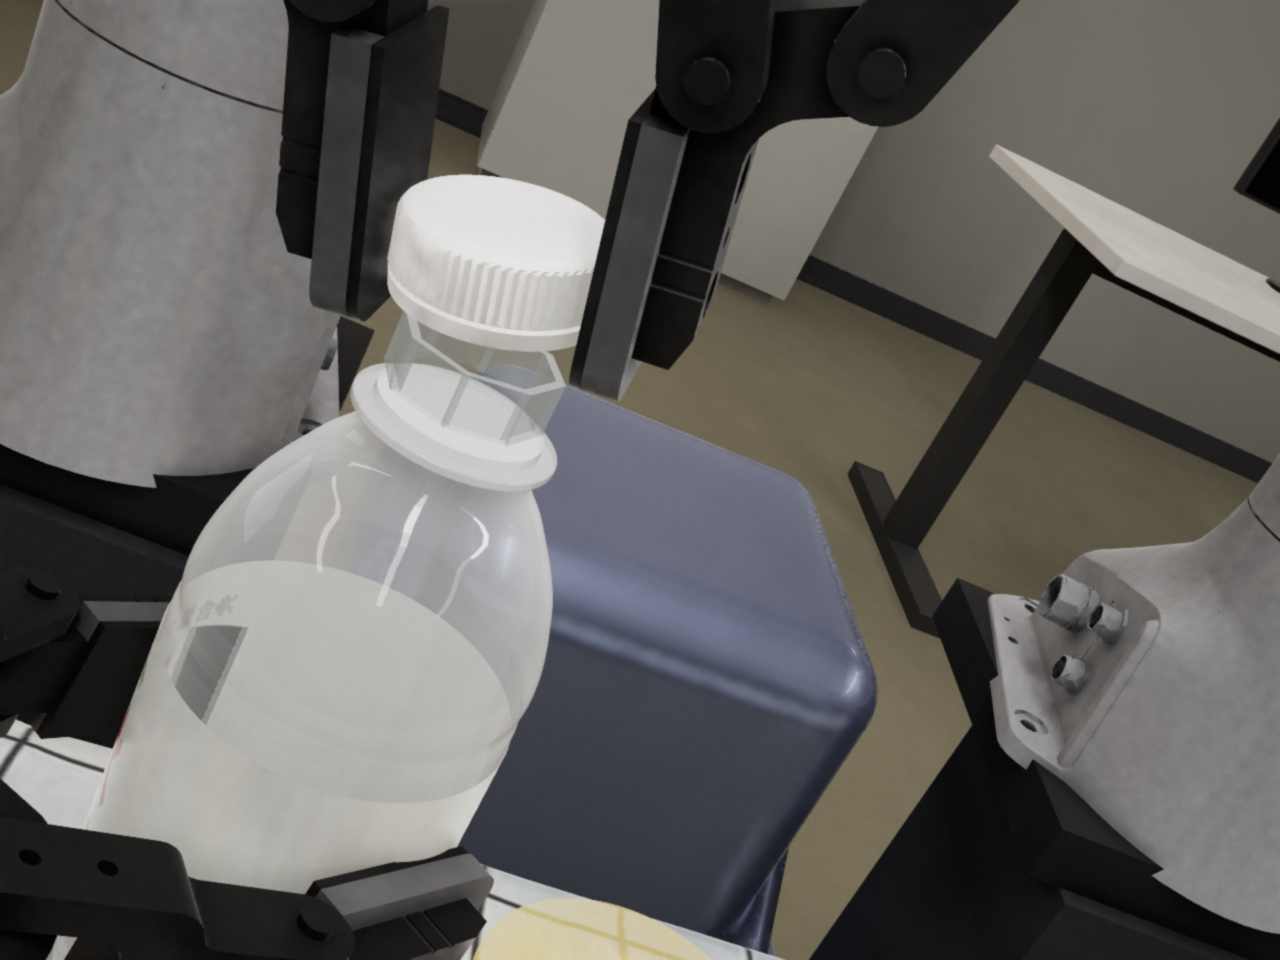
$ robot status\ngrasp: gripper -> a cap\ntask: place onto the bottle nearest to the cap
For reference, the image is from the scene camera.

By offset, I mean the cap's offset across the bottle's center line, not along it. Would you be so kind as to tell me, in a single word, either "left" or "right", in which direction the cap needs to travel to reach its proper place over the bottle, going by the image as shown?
right
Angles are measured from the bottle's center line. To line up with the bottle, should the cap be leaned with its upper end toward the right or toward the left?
Its upper end should be leaned toward the right.
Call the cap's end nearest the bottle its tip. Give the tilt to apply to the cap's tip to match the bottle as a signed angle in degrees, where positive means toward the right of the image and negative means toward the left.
-11.9°
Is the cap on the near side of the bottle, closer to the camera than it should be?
Yes
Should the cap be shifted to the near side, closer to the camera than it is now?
No
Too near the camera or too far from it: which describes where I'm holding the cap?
Too near the camera.
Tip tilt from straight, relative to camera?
6.2° away from the camera.
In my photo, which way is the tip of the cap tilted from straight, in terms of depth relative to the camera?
Away from the camera
